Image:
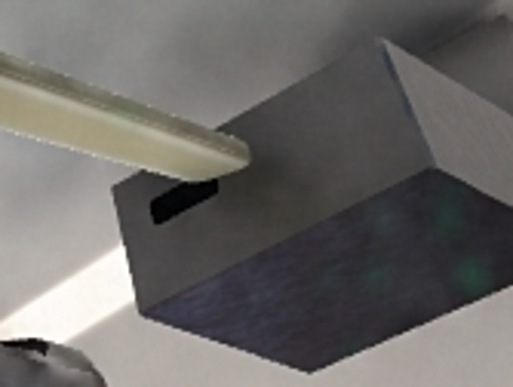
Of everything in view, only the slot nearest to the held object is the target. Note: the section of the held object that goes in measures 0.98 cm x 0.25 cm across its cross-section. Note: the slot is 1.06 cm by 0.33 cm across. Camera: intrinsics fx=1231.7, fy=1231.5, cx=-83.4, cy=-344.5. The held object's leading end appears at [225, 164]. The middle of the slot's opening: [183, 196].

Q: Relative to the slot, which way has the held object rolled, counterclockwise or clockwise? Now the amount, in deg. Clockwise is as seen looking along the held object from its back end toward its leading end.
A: 6 degrees clockwise
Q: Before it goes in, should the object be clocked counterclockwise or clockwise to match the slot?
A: counterclockwise
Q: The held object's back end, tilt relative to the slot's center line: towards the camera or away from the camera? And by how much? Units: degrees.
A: 7 degrees towards
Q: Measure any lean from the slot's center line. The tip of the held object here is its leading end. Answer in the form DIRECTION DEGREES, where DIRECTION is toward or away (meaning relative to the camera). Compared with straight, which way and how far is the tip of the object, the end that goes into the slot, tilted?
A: away 7
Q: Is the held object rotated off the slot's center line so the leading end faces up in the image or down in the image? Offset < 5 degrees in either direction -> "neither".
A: neither
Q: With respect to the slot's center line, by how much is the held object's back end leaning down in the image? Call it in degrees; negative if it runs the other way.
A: +4
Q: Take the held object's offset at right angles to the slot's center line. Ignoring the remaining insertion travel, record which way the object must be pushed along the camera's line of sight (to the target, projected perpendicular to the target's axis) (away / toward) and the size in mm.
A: Away, 5.0 mm
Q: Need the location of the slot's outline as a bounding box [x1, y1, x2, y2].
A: [149, 168, 218, 224]
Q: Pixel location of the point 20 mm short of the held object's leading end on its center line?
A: [131, 134]
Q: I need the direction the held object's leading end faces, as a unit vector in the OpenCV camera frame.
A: [0.68, 0.42, 0.60]
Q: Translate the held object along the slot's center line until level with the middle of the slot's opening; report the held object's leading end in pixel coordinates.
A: [229, 166]
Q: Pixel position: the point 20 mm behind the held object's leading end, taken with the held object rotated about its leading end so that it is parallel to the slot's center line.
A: [118, 115]
